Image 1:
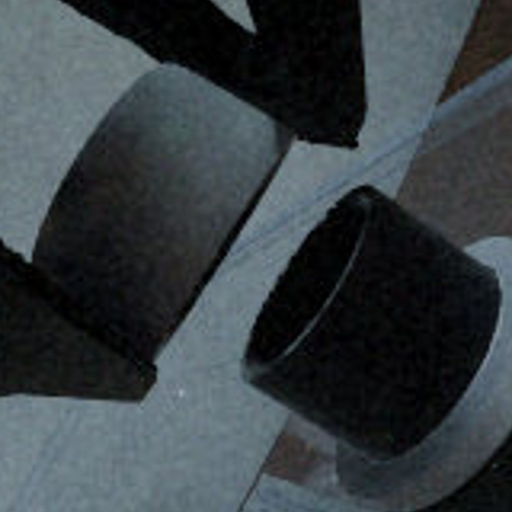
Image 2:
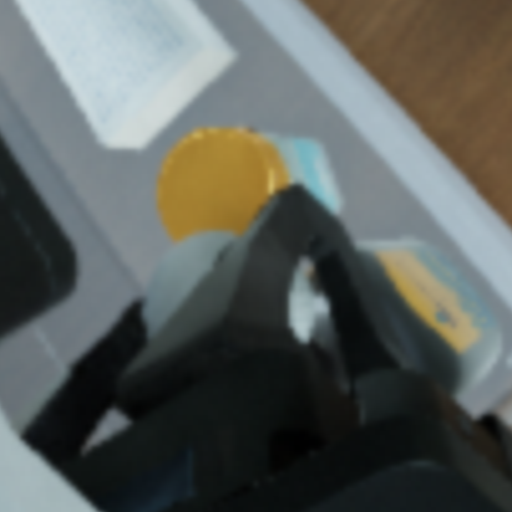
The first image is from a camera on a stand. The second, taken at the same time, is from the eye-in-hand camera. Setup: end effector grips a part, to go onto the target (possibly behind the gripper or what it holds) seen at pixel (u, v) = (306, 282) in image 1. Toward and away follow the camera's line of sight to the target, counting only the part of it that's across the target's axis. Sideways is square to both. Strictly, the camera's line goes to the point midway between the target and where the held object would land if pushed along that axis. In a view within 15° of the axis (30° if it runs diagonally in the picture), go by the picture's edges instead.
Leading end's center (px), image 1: [225, 249]
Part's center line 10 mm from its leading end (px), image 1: [148, 201]
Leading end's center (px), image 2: [247, 313]
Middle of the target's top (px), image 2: [291, 373]
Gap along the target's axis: 5.8 mm
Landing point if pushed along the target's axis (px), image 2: [260, 310]
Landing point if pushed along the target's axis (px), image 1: [268, 277]
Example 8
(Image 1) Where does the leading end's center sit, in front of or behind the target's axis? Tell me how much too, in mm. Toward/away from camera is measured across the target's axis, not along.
Behind, 14.7 mm
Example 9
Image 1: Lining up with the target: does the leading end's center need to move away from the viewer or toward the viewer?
Toward
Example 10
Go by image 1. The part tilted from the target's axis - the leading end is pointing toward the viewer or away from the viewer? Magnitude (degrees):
Toward, 11°
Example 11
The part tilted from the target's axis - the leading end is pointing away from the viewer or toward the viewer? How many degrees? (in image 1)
Toward, 11°
